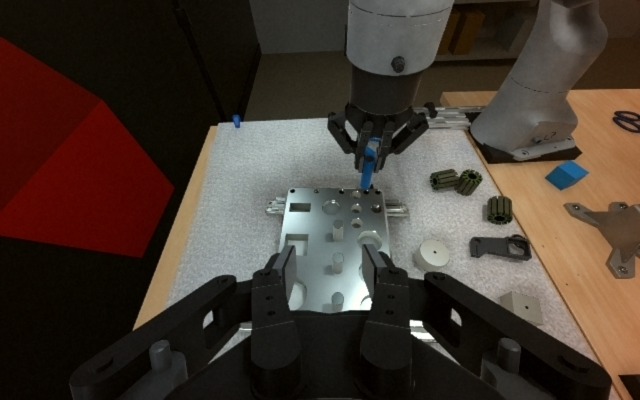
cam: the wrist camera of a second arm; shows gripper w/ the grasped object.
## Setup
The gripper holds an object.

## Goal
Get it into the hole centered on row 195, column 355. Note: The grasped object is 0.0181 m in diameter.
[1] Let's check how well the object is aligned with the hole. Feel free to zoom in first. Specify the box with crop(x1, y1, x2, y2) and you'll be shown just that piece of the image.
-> crop(330, 130, 430, 230)
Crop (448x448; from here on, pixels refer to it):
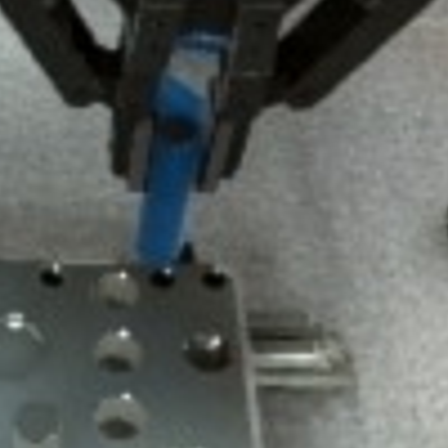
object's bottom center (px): (156, 248)
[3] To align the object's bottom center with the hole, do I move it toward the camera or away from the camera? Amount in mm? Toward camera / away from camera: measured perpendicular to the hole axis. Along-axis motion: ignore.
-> Unclear from this view: probably between 13 mm toward and 3 mm toward. I'd look again from closer, or from another side.
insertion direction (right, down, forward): [0.04, 0.58, 0.81]
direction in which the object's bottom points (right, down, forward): [0.04, 0.60, 0.80]
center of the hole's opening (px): (114, 292)
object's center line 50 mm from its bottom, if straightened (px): (172, 158)
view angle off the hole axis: 37°
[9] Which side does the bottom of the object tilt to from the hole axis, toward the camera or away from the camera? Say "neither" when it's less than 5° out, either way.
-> neither
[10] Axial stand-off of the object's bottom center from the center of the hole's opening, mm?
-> Can't tell exactly at this size: roughly 16 to 62 mm. A closer look would help.
